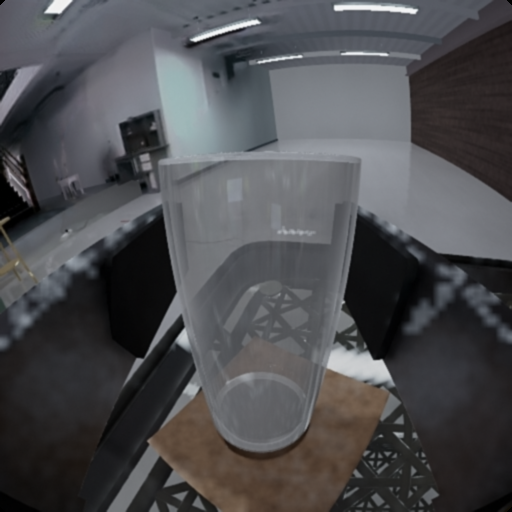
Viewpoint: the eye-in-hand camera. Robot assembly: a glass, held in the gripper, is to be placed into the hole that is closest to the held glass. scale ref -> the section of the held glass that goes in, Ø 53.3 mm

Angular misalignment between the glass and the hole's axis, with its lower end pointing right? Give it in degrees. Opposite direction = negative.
-8
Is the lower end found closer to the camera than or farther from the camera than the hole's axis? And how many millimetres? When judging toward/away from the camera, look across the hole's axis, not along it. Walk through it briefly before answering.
Lower end at x=261, y=410, hole at x=262, y=415
Gap along the axis ≈ 7.0 mm
Pushed straight in, it lands at x=262, y=415
Its miss has a component of 0.3 px closer to the camera
Scale that way ≈ 1.55 px/mm
Offset = 0.3 / 1.55 = 0.2 mm
=> Closer, 0.2 mm
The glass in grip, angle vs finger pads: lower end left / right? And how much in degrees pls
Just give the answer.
Right, 1°
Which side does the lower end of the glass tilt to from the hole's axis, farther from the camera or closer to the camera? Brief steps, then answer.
Lower end at x=261, y=410
50 mm back along its center line: x=261, y=346
If it were straight, that would be at x=247, y=361
The difference has a component of 11.6 px farther from the camera
At about 1.99 px/mm, that's 11.6 / 1.99 = 5.8 mm
Its top leans asin(5.8 / 50) = 7° that way, so its lower end points closer to the camera
=> Closer
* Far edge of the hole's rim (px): x=251, y=377
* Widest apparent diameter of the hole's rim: 96 px
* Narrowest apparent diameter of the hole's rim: 83 px
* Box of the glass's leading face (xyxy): [212, 375, 309, 453]
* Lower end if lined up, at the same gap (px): x=260, y=410
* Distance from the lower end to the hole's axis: 0.3 mm
